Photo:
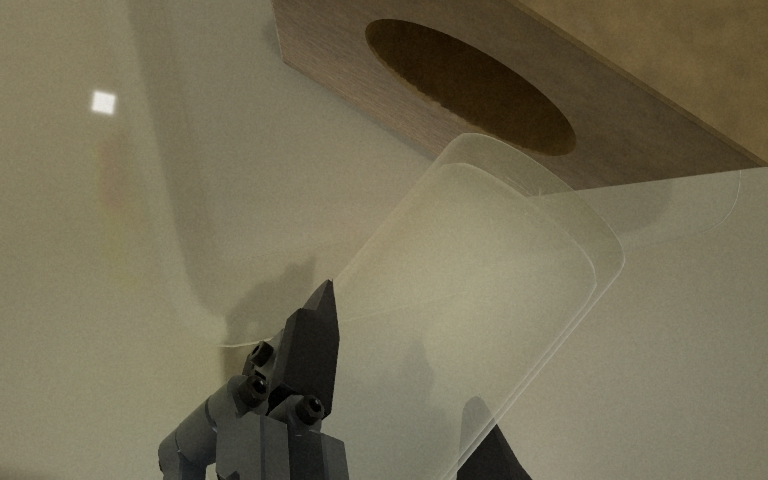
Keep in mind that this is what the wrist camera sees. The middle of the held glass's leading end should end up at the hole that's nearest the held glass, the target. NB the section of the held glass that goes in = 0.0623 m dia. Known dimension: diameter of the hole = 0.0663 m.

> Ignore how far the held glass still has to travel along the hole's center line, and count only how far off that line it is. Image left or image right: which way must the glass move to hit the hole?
Image left
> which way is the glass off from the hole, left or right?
right
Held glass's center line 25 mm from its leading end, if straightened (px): (500, 268)
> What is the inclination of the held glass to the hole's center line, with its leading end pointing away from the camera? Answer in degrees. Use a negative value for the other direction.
1
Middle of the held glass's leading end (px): (541, 195)
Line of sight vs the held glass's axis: 76°
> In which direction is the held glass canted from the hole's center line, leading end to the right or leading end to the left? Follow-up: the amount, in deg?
10° right
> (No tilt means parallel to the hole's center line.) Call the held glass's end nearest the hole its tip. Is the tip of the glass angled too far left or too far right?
Too far right
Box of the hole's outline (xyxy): [365, 18, 576, 155]
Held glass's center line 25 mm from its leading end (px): (488, 260)
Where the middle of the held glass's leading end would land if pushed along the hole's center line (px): (561, 161)
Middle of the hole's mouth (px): (467, 93)
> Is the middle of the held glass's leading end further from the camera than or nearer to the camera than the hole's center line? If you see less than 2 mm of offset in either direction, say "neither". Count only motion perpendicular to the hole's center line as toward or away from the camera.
Further
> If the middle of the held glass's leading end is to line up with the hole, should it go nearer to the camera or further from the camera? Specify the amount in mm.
15 mm nearer
